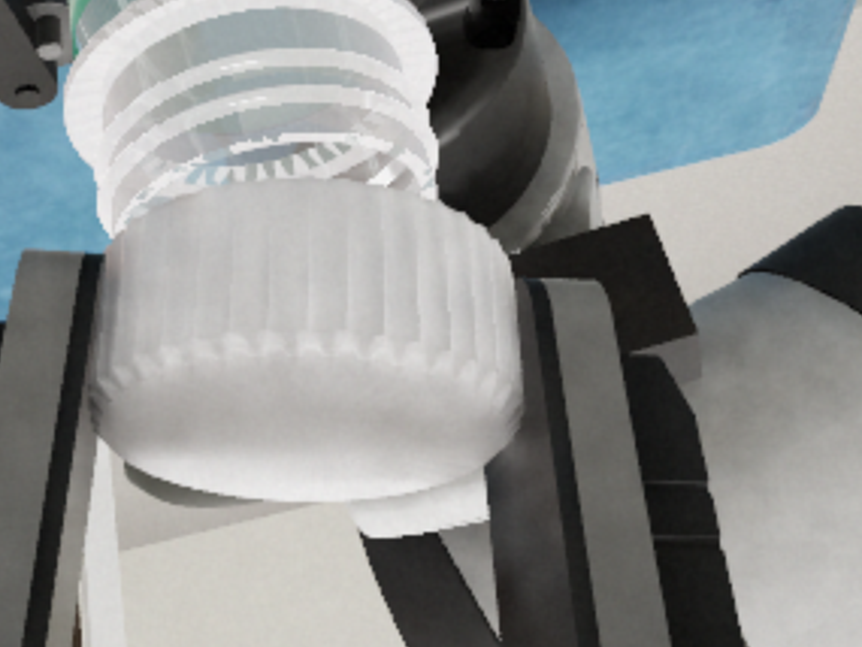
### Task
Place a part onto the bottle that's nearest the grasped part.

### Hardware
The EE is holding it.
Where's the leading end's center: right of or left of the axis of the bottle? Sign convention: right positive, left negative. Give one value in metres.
0.0015
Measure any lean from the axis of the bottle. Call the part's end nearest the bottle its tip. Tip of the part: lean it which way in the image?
Left
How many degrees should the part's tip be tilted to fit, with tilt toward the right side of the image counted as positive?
-11.5°
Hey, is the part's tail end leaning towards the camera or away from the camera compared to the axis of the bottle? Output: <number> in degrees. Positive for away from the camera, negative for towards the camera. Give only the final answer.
-1.1
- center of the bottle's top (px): (278, 225)
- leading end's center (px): (305, 280)
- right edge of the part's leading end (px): (512, 275)
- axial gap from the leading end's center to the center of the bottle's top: 0.0058 m
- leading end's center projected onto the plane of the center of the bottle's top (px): (294, 224)
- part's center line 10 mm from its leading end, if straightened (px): (327, 388)
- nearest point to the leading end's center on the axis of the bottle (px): (289, 282)
